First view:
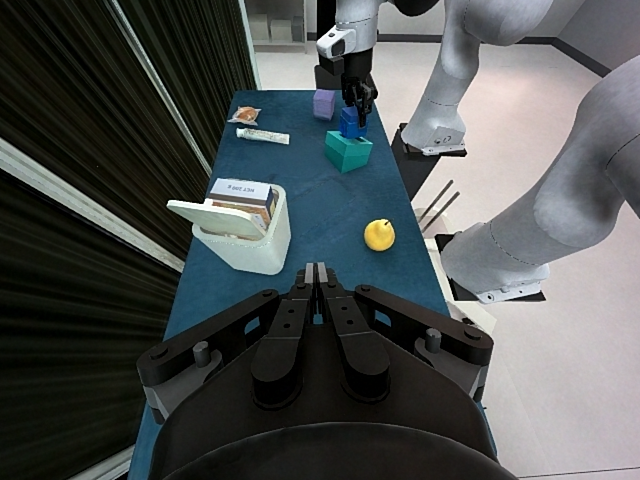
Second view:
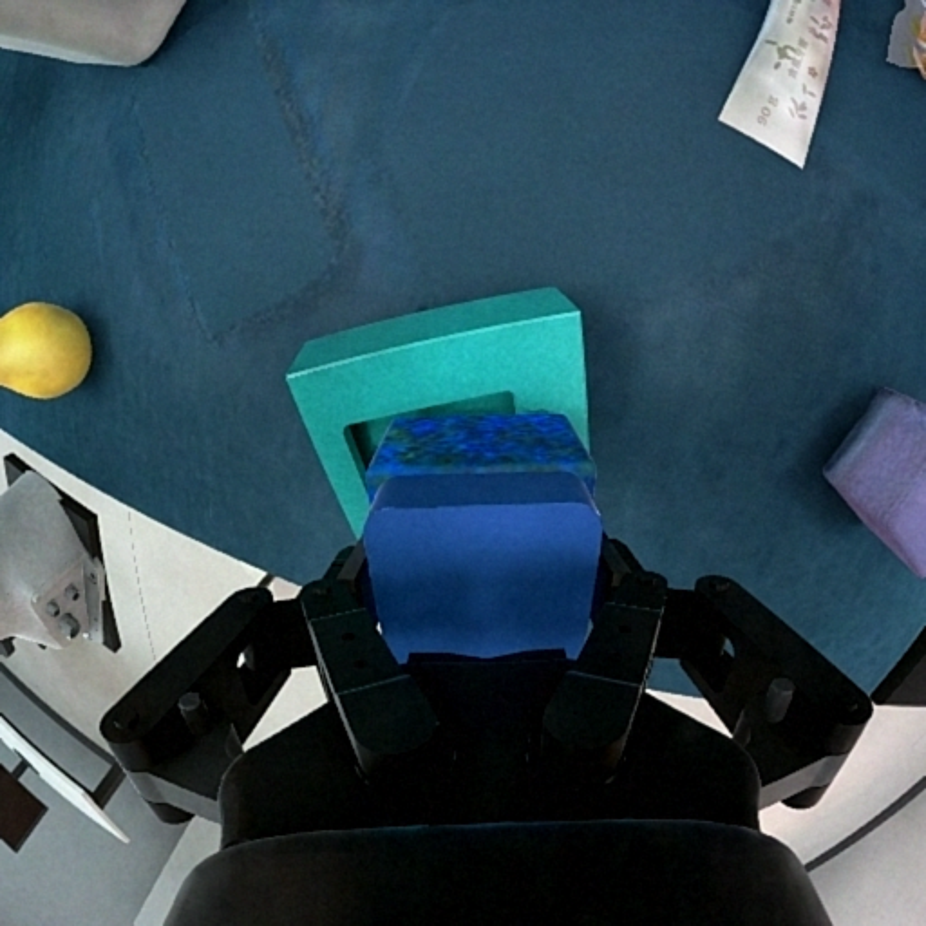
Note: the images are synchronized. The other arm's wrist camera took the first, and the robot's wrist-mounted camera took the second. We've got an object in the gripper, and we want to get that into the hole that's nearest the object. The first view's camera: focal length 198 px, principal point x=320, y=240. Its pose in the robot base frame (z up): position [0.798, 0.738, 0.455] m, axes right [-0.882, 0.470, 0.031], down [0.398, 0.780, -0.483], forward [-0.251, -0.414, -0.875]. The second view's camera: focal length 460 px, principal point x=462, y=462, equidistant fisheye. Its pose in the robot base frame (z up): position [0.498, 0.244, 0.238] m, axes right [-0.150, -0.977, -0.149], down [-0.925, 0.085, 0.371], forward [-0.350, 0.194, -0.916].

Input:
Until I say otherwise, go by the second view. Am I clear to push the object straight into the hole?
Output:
Not yet. Tilt the object's rear end 4° right and 12° away from the camera, pivoting on its leading end. Roll it 9° counterclockwise, as seen from its rear end. Shift the object 13 mm left and 2 mm towards the camera. Then push it straight in.
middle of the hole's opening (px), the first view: x=352, y=138
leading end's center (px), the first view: x=352, y=132
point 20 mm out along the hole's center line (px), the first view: x=354, y=131
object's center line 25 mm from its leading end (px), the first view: x=353, y=124
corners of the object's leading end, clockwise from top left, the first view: x=338, y=129, x=356, y=126, x=366, y=135, x=347, y=139
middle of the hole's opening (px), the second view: x=444, y=477
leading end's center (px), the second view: x=481, y=495
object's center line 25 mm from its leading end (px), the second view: x=482, y=531
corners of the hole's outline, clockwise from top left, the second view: x=340, y=426, x=514, y=389, x=533, y=520, x=389, y=547
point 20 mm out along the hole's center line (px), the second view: x=447, y=511
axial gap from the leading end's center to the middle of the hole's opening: 11 mm
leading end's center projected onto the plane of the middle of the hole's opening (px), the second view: x=477, y=477
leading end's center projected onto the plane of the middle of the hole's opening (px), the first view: x=351, y=136
